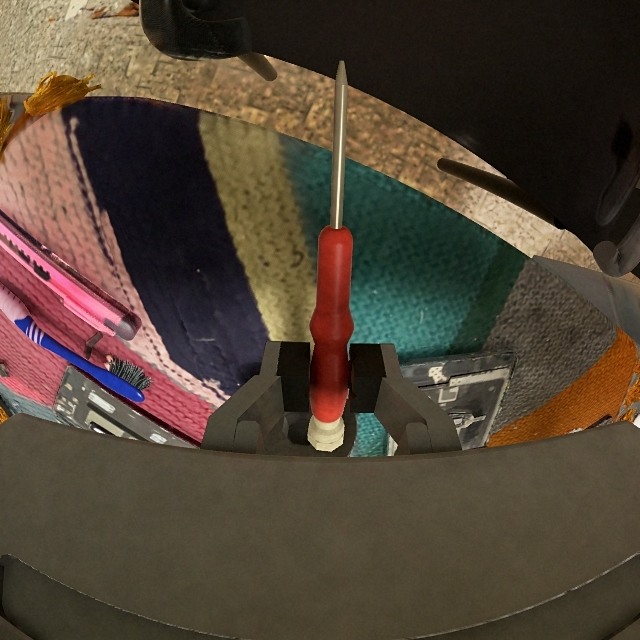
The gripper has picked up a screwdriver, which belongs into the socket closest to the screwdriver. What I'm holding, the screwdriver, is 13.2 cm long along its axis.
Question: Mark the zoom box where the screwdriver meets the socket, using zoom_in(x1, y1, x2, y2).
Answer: zoom_in(260, 350, 420, 510)
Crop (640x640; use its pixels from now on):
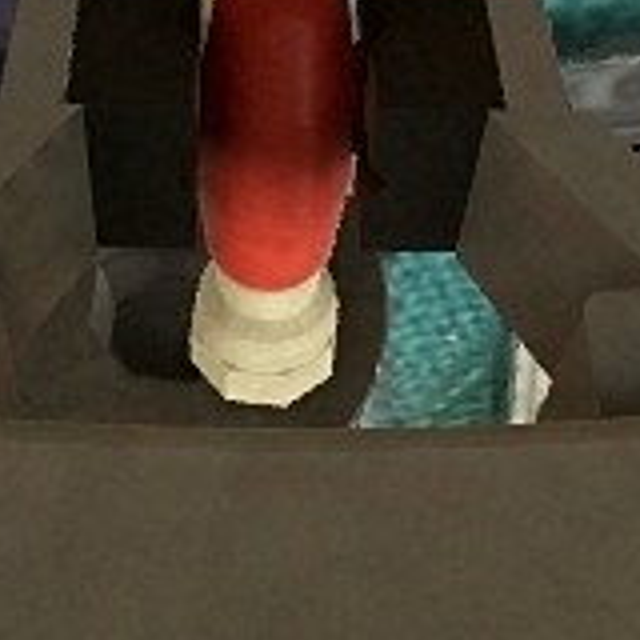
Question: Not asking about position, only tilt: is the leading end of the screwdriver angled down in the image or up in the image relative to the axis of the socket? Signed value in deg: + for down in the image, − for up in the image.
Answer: 20.4
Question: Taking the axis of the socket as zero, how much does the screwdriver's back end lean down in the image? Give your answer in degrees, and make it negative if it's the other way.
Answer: -20.4
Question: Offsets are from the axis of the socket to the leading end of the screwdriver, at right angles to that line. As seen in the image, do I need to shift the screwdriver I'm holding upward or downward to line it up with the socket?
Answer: upward
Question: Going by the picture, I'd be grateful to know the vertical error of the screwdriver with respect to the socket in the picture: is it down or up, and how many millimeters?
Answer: Down, 6.3 mm
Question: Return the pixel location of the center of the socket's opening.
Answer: [171, 303]
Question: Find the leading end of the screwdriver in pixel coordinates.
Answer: [263, 347]
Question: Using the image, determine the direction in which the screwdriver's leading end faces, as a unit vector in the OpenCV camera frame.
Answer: [-0.02, 0.81, 0.59]
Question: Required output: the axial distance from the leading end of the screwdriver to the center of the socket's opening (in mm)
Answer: 4.9 mm
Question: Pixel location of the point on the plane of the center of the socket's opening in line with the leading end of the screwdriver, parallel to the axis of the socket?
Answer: [263, 357]
